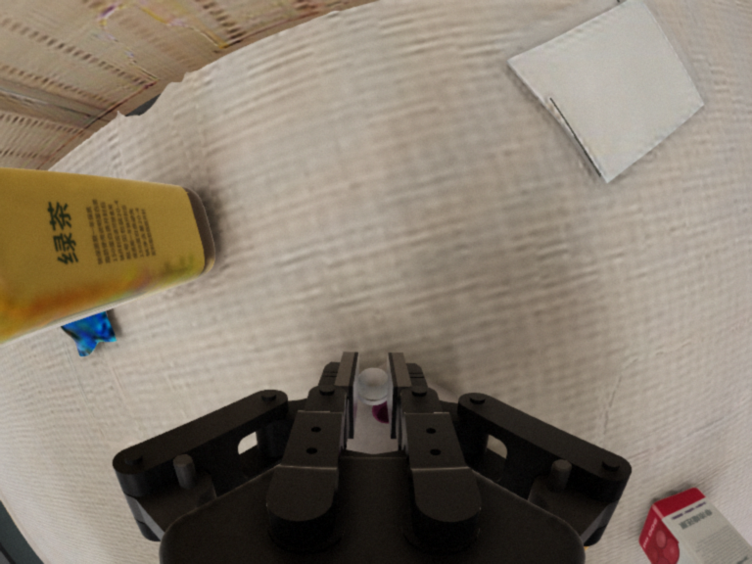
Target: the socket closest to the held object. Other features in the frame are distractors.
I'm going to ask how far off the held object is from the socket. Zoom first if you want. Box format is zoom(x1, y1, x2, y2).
zoom(320, 340, 420, 440)
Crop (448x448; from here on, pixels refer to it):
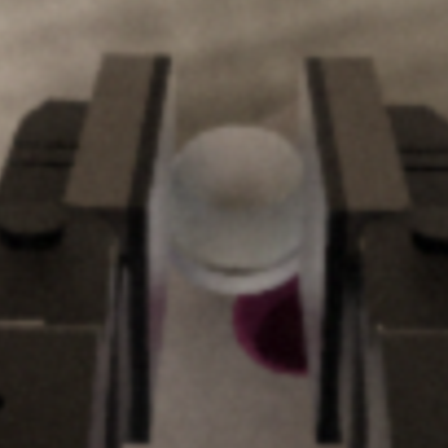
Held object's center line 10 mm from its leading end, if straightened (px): [211, 185]
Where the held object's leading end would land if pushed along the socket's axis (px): [276, 333]
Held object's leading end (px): [237, 243]
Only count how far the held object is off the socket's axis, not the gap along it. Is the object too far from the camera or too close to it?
Too close to the camera, by 1.3 mm.
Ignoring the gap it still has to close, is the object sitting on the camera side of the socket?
Yes
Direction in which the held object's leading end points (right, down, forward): [-0.02, 0.88, 0.47]
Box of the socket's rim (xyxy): [241, 251, 379, 368]
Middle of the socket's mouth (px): [310, 308]
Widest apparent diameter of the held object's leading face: 143 px
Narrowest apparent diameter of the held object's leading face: 99 px
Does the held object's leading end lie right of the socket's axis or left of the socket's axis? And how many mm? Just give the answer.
4.3 mm left
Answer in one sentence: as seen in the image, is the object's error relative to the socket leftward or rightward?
Its error is leftward.
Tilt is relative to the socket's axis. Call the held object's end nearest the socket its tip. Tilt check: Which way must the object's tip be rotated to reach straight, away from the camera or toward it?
The tip must be rotated 5° away from the camera.
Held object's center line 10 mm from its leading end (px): [238, 170]
